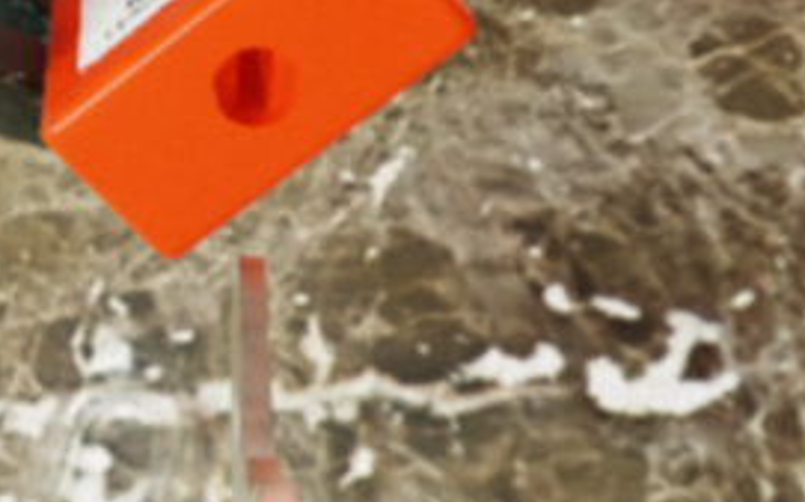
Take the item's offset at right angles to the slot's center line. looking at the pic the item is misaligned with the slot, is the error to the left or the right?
to the left
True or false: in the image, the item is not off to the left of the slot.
False
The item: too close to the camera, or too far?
Too far
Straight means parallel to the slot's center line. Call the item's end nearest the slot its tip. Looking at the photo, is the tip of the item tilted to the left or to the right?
To the right.
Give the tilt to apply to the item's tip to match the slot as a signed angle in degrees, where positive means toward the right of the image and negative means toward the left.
-3.3°
